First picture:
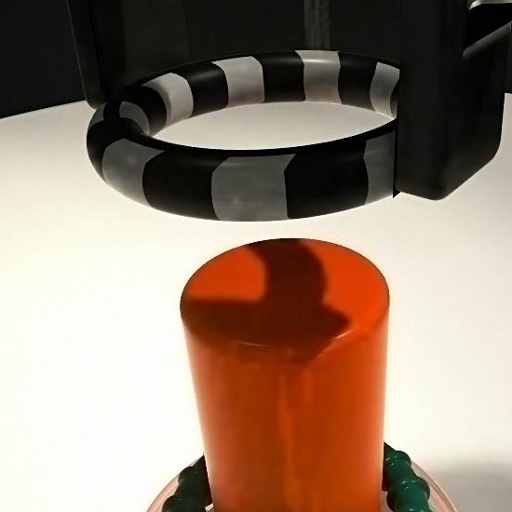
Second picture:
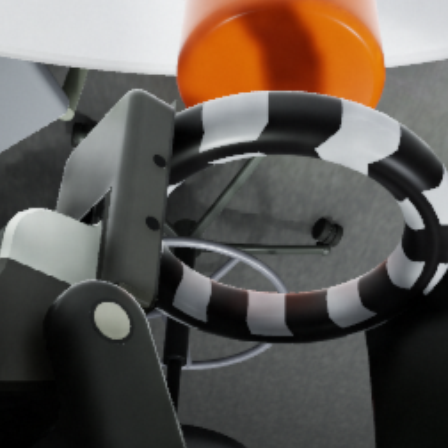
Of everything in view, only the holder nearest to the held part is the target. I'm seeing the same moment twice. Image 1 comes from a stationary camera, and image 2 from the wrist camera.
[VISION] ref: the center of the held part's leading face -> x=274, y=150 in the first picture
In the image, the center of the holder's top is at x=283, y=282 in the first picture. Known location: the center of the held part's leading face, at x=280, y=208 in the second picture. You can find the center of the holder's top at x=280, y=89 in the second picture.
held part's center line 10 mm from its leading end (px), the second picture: x=280, y=253
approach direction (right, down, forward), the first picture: [0.03, 0.87, 0.50]
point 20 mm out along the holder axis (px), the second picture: x=281, y=165
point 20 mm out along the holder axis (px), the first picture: x=277, y=188
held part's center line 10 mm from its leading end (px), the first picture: x=270, y=93
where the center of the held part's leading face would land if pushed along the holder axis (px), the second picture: x=279, y=98
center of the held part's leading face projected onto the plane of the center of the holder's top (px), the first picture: x=283, y=288
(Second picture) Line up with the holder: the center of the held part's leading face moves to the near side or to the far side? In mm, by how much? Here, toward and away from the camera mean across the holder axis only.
2.2 mm to the near side
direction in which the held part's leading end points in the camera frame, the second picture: [0.01, -0.76, 0.65]
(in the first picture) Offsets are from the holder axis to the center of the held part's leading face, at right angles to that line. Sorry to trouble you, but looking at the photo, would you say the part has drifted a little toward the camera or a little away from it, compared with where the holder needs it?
toward
